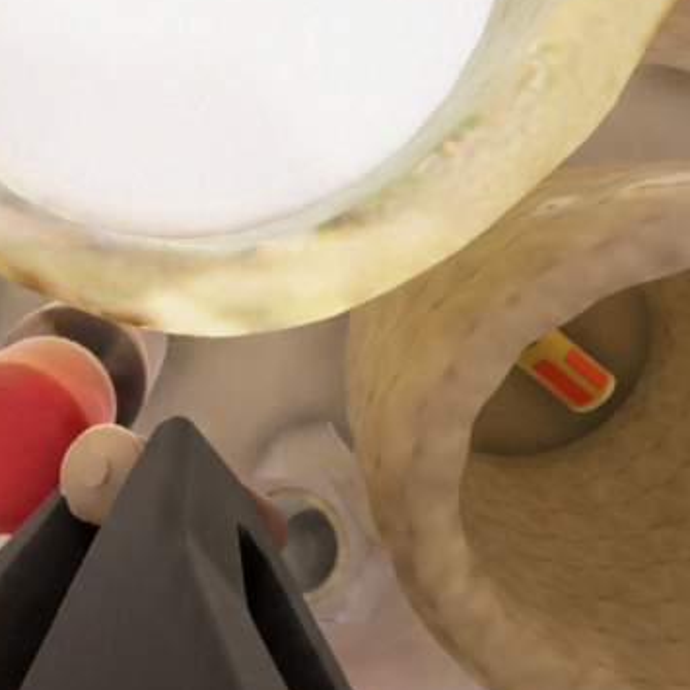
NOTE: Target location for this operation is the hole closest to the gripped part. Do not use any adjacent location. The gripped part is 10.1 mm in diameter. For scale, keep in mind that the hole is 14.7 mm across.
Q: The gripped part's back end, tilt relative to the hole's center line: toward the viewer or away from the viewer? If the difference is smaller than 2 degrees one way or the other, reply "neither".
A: neither
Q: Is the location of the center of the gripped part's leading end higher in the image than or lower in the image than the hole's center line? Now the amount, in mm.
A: 1 mm higher
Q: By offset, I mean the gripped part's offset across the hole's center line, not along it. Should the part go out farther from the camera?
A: No
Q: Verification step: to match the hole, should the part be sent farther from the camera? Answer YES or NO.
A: NO
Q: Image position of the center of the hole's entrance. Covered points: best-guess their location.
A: (291, 545)
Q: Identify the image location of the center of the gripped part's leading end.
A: (256, 529)
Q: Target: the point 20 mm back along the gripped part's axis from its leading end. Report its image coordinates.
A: (197, 508)
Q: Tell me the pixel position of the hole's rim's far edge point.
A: (249, 533)
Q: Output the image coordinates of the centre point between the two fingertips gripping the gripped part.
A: (158, 475)
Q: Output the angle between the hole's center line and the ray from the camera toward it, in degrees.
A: 19
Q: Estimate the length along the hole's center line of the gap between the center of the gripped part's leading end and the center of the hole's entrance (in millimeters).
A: 12
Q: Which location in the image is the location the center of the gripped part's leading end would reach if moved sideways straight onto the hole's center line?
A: (265, 538)
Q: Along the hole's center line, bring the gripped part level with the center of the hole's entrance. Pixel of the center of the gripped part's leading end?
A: (283, 537)
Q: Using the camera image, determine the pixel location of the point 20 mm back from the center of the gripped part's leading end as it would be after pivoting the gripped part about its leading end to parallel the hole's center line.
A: (198, 513)
